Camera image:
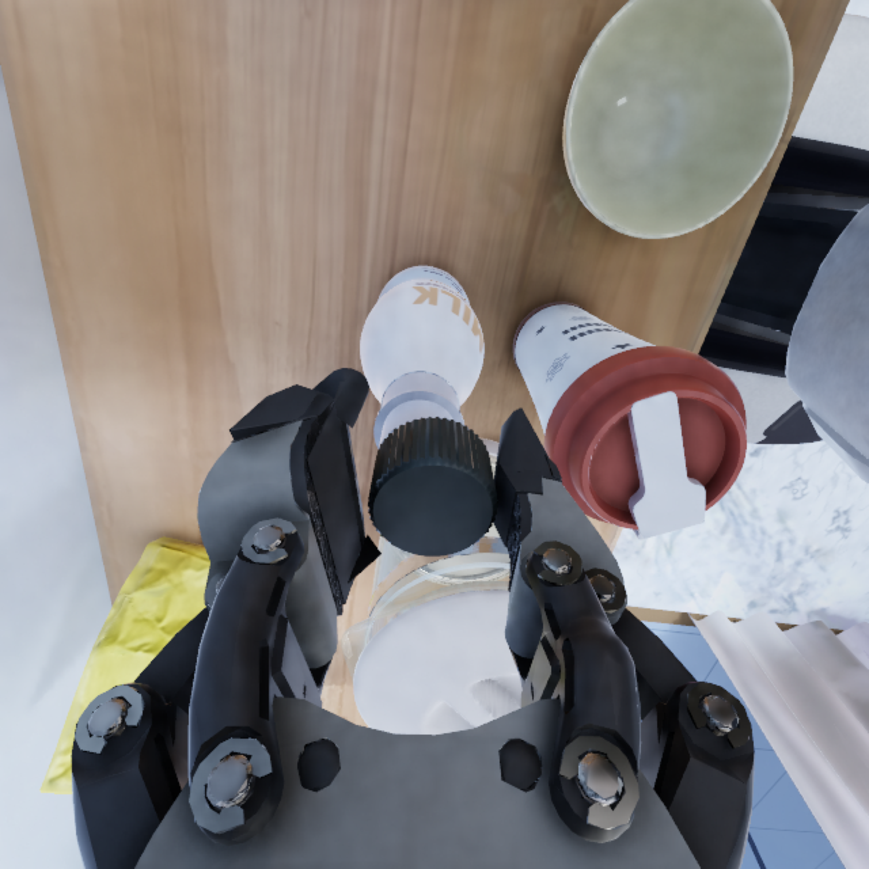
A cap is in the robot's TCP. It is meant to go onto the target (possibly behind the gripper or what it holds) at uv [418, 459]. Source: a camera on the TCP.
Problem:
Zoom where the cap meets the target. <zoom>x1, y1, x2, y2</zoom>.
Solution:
<zoom>320, 310, 560, 550</zoom>
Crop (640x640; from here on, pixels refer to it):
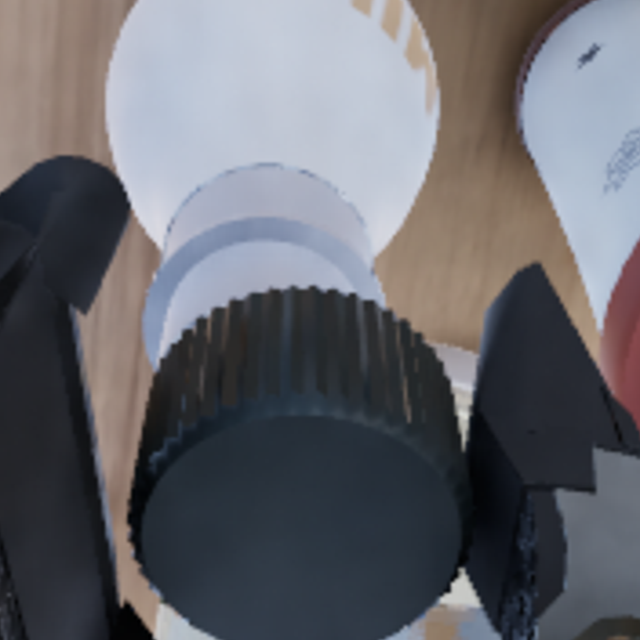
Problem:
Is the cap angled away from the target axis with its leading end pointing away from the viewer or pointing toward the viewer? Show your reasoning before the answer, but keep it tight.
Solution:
Leading end at (301, 417)
10 mm back along its center line: (301, 477)
If it were straight, that would be at (302, 470)
The difference has a component of 7.6 px away from the viewer
At about 8.78 px/mm, that's 7.6 / 8.78 = 0.9 mm
Its rear end leans asin(0.9 / 10) = 5° that way, so its leading end points toward the viewer
Answer: toward
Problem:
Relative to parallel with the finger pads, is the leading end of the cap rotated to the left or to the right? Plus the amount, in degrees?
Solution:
0 degrees
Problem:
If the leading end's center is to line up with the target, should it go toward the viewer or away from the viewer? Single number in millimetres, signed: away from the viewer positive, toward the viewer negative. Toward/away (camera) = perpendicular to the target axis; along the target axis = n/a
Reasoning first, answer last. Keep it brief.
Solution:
Leading end at (301, 417), target at (263, 398)
Gap along the axis ≈ 17.8 mm
Pushed straight on, it lands at (299, 338)
Its miss has a component of 60.0 px toward the viewer
Scale that way ≈ 7.5 px/mm
Offset = 60.0 / 7.5 = 8.0 mm
Answer: 8.0
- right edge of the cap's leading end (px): (454, 419)
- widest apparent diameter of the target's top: 221 px
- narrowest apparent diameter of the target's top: 189 px
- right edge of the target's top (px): (374, 399)
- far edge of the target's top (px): (263, 490)
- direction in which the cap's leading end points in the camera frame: [0.00, -0.53, 0.85]
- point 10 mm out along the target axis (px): (261, 443)
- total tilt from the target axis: 5 degrees
